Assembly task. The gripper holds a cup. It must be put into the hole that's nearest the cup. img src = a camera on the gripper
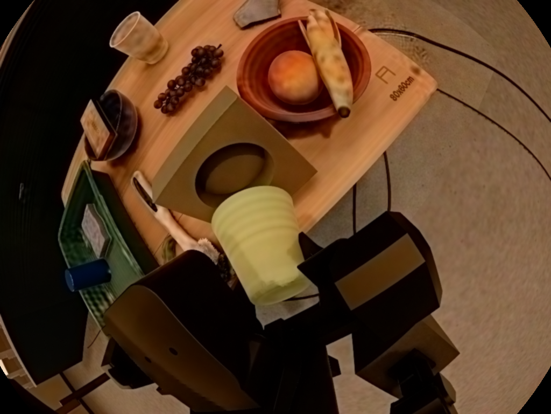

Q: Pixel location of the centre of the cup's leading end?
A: [253, 216]
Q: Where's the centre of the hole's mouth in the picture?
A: [236, 179]
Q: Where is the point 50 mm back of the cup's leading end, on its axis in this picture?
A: [271, 263]
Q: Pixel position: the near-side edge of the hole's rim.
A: [221, 148]
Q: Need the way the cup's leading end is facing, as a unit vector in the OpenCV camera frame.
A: [-0.35, -0.73, 0.58]
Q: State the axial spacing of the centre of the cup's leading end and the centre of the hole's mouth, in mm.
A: 33.8 mm
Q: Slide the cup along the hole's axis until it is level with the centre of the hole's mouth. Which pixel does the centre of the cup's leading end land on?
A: [241, 193]
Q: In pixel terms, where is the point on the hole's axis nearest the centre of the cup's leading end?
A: [248, 203]
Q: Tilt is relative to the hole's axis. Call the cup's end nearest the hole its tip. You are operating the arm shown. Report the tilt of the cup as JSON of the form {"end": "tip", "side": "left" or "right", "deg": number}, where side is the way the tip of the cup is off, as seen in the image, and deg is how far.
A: {"end": "tip", "side": "right", "deg": 4.5}
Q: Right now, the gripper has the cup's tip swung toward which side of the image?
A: Right
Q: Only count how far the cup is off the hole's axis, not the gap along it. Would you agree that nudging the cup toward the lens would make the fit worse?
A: No
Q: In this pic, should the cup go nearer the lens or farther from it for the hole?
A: Nearer
